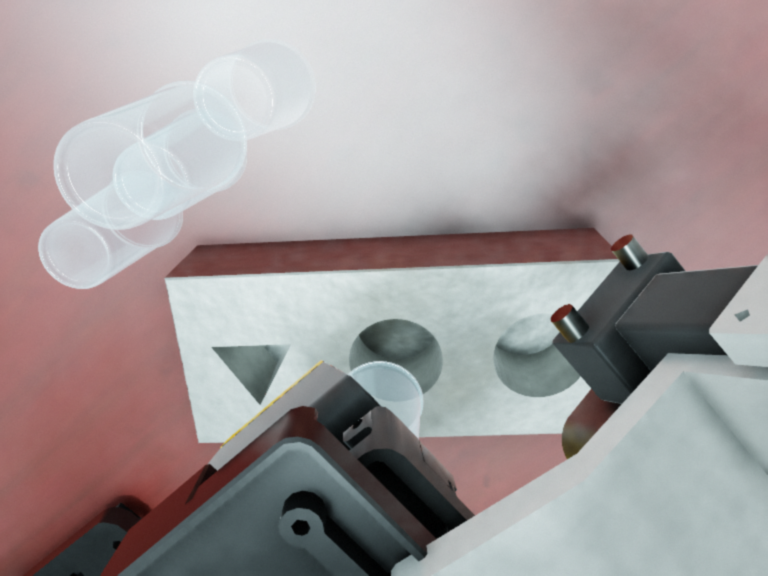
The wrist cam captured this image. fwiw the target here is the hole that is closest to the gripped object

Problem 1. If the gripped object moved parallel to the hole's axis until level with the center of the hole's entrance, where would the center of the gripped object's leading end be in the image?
(380, 393)

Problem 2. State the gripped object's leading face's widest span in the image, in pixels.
87

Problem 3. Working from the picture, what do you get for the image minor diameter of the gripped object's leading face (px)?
80

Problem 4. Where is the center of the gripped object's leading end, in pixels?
(380, 401)

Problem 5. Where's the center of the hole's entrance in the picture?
(395, 361)

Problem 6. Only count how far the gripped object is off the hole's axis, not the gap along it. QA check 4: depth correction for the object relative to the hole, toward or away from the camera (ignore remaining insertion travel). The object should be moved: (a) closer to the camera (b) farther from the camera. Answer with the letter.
a

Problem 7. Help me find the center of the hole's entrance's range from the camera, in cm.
22.6 cm

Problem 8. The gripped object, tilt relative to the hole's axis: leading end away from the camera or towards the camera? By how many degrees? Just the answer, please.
8 deg away

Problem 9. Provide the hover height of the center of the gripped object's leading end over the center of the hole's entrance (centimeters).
0.5

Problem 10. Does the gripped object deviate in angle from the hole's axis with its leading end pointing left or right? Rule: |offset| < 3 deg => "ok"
ok

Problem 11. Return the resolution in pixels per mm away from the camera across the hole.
2.4

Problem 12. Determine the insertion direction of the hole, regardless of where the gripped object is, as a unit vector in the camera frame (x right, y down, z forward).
[0.03, -0.38, 0.92]

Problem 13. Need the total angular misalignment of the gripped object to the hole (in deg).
8
